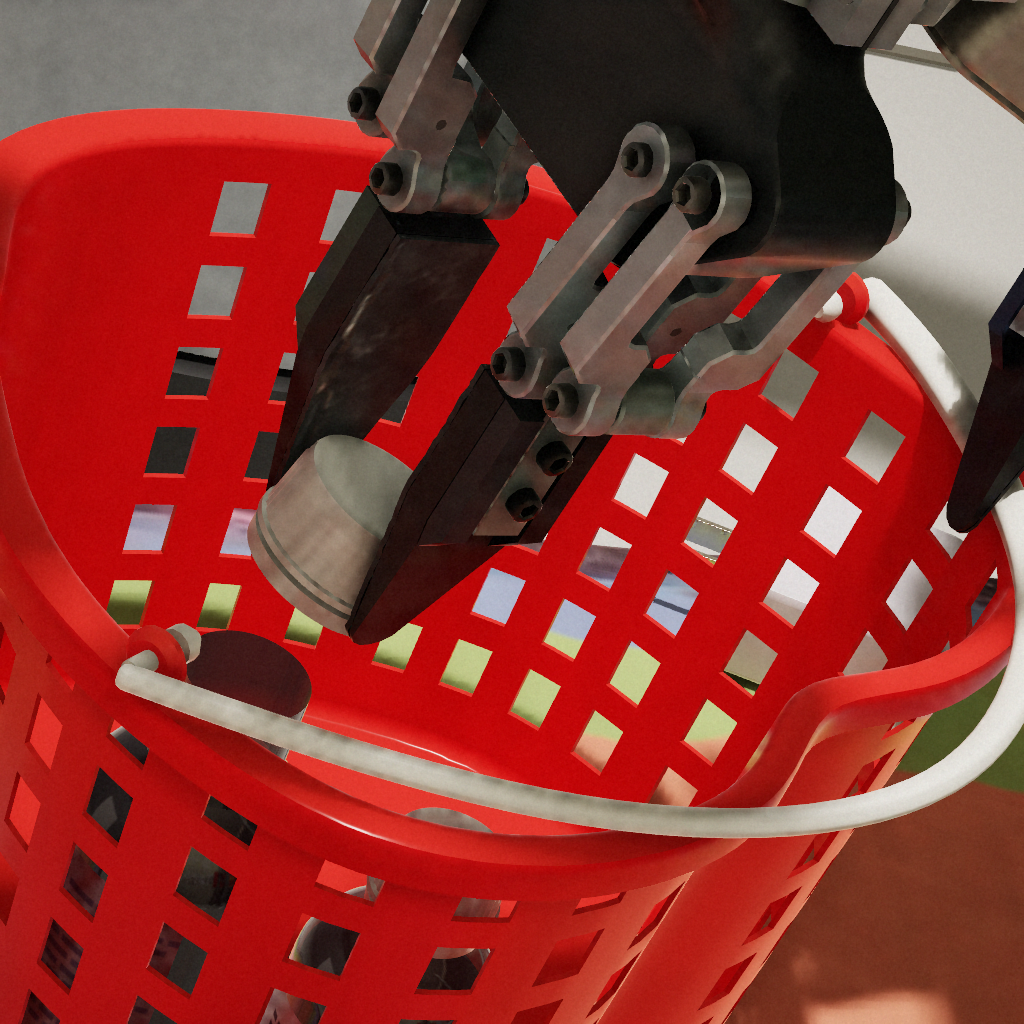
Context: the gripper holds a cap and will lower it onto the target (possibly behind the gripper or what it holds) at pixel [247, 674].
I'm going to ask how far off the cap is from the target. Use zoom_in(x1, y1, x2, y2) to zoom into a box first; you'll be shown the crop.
zoom_in(120, 430, 480, 790)
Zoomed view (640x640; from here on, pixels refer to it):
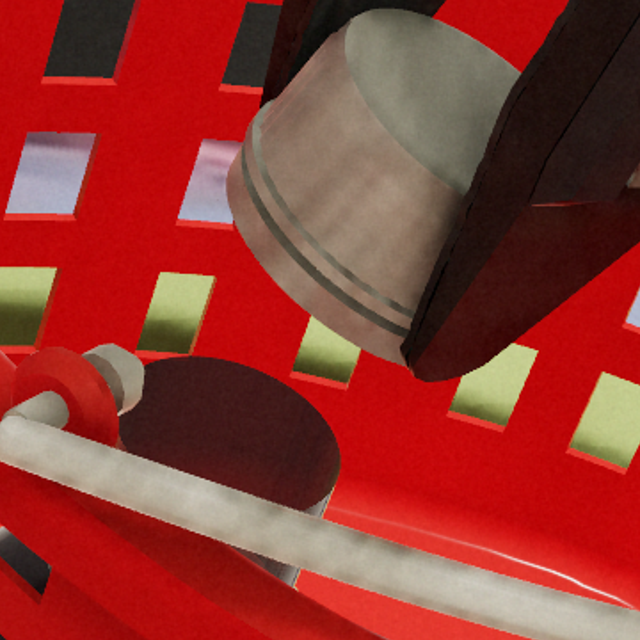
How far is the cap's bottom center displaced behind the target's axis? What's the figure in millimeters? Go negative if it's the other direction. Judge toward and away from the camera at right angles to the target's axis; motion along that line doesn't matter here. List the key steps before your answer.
Bottom at [354, 259], target at [227, 434]
Gap along the axis ≈ 18.7 mm
Pushed straight on, it lands at [294, 410]
Its miss has a component of 46.5 px away from the viewer
Scale that way ≈ 6.64 px/mm
Offset = 46.5 / 6.64 = 7.0 mm
So: 7.0
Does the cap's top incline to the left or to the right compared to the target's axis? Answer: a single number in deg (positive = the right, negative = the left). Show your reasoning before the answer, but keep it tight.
Bottom at [354, 259]
10 mm back along its center line: [416, 183]
If it were straight, that would be at [386, 175]
The difference has a component of 30.2 px to the right
At about 11.06 px/mm, that's 30.2 / 11.06 = 2.7 mm
Its top leans asin(2.7 / 10) = 16° that way, so its bottom points to the left
So: 16
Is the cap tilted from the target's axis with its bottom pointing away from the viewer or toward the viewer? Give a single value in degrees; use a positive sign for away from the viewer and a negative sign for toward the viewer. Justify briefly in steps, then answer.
If it were straight, the cap would be seen about 54° from end-on
It's seen about 62° from end-on
Its top leans 62 - 54 = 8° away from the viewer, so its bottom points toward the viewer
So: -8
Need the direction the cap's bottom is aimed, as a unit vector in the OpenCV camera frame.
[-0.58, 0.69, 0.43]
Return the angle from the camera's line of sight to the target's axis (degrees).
52°
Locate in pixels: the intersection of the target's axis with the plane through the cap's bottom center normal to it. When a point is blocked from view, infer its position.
[286, 281]
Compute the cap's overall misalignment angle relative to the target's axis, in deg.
17°
